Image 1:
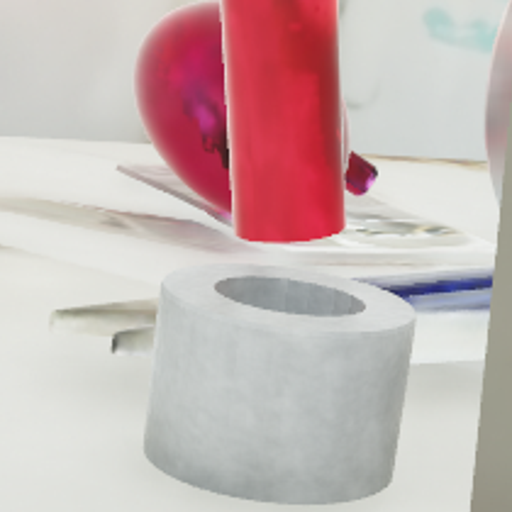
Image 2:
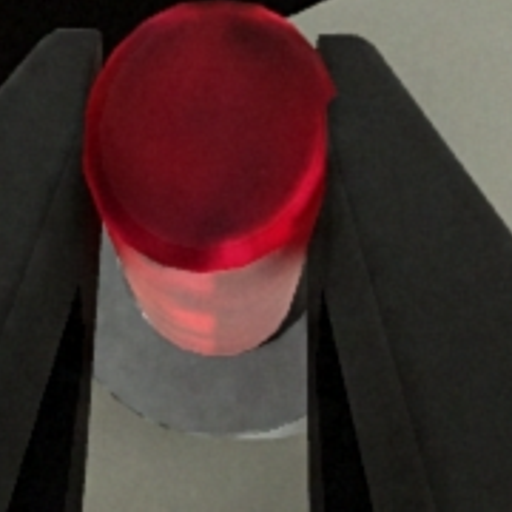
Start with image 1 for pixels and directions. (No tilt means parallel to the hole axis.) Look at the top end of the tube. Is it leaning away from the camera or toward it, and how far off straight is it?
Toward the camera, 3.0 degrees

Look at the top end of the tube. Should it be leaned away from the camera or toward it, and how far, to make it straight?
Away from the camera, 3.0 degrees

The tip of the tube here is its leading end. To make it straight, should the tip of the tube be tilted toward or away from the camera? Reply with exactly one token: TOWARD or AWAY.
TOWARD

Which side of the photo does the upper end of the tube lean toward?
The left.

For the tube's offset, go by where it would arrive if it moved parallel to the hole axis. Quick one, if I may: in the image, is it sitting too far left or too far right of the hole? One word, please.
left

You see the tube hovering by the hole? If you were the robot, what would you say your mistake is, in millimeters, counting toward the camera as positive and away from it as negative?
-2.9 mm

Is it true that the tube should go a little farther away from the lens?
No

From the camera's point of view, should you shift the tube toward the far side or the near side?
The near side
